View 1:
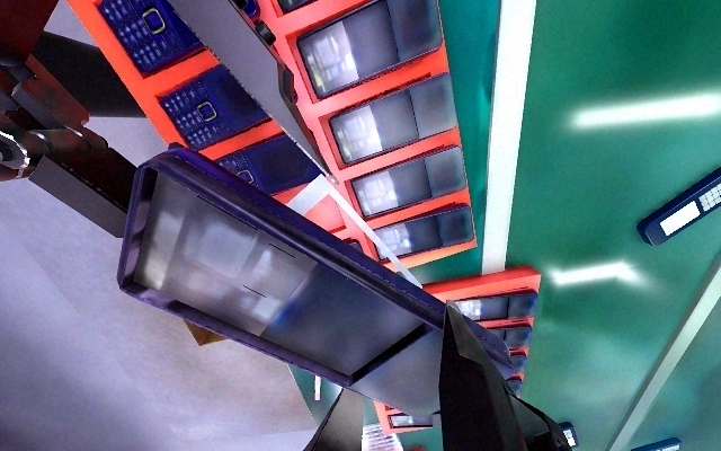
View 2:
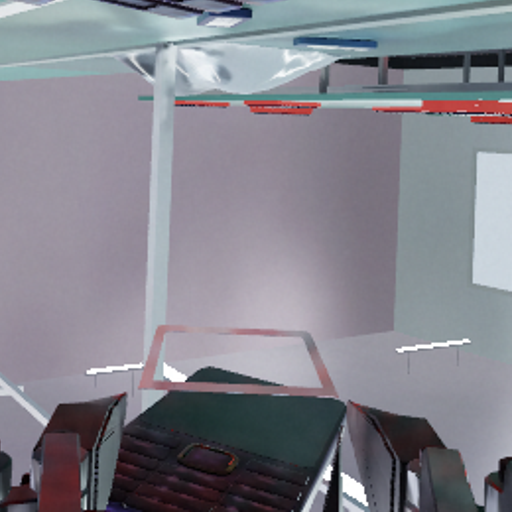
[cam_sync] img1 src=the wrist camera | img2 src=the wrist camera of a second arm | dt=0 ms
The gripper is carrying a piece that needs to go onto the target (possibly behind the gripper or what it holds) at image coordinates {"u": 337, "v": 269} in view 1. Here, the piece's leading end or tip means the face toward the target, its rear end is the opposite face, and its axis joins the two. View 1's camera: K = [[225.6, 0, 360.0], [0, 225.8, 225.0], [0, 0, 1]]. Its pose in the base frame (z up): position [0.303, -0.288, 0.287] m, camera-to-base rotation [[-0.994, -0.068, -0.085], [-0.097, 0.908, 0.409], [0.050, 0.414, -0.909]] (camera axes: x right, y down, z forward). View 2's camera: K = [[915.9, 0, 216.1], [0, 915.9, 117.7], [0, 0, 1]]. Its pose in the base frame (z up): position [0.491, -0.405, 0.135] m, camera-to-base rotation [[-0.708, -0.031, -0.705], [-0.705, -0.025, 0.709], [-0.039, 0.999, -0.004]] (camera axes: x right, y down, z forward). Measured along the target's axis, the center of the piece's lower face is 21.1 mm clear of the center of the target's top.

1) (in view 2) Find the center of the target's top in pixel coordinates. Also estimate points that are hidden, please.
(235, 356)
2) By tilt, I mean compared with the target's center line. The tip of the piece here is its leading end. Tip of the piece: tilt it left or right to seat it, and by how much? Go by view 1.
Left by 5.8°
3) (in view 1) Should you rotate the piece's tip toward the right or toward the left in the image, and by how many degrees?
Toward the left, 5.8°
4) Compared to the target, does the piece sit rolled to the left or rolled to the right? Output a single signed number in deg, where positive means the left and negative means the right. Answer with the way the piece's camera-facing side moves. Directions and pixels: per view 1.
+15.2
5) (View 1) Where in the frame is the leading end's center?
(334, 303)
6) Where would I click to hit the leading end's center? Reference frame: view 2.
(231, 430)
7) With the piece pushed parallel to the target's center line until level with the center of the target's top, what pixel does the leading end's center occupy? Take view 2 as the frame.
(234, 355)
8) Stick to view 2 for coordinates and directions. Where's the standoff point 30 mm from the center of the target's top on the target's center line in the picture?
(231, 462)
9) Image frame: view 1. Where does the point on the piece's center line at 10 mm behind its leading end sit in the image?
(329, 327)
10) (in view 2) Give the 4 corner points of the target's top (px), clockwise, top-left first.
(156, 324), (310, 330), (340, 398), (136, 390)
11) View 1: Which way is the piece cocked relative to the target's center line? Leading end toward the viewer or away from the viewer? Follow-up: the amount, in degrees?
toward, 6.0°
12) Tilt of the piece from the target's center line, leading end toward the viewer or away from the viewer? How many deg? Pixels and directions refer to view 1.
toward, 6.0°
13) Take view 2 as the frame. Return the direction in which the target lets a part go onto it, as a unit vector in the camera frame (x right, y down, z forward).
[0.04, -1.00, 0.00]
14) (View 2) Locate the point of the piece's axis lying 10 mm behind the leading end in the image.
(225, 465)
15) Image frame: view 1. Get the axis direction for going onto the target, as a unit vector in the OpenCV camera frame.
[-0.05, -0.41, 0.91]
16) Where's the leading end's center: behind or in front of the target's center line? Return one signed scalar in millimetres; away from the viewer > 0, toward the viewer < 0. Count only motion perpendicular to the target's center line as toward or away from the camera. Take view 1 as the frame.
+0.2
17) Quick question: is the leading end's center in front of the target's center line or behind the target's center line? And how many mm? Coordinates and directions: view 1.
behind, 0.2 mm
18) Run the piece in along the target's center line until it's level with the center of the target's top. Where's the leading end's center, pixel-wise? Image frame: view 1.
(336, 269)
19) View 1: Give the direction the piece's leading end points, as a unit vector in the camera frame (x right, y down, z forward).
[0.06, -0.50, 0.87]
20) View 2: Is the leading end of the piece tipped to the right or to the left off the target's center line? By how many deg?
right, 8.3°
